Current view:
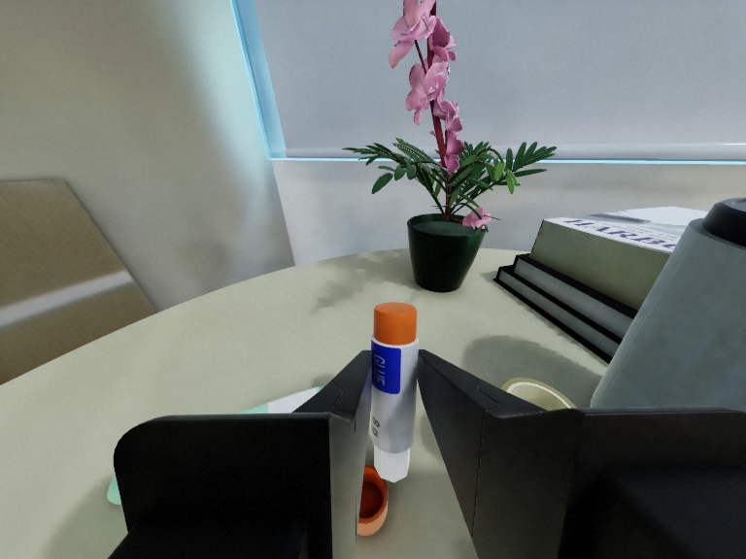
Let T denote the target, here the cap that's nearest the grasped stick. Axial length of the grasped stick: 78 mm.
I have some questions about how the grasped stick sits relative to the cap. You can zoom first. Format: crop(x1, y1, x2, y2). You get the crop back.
crop(250, 350, 450, 550)
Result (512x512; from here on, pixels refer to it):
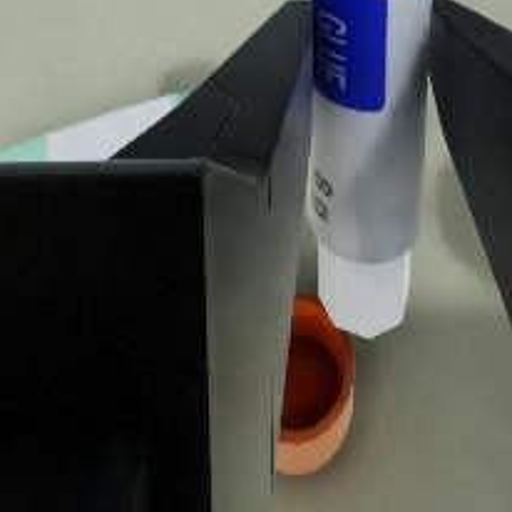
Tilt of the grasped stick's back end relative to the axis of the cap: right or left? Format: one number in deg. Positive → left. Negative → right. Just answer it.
0
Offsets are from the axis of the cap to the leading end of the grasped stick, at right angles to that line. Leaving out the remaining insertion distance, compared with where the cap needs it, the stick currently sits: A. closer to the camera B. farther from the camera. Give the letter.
B
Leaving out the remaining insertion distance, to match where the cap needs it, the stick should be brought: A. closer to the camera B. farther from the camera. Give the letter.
A
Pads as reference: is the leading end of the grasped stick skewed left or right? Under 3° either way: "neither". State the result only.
neither
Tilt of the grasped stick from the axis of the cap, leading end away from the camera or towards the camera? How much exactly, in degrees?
Towards, 22°
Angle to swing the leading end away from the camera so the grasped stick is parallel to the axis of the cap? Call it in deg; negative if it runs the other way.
+22
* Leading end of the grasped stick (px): (363, 292)
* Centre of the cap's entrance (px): (295, 360)
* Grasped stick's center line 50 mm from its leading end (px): (369, 45)
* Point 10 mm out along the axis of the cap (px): (294, 338)
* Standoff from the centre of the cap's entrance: 7.9 mm
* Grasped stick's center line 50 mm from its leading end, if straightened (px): (374, 136)
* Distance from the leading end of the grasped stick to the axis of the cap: 14.7 mm
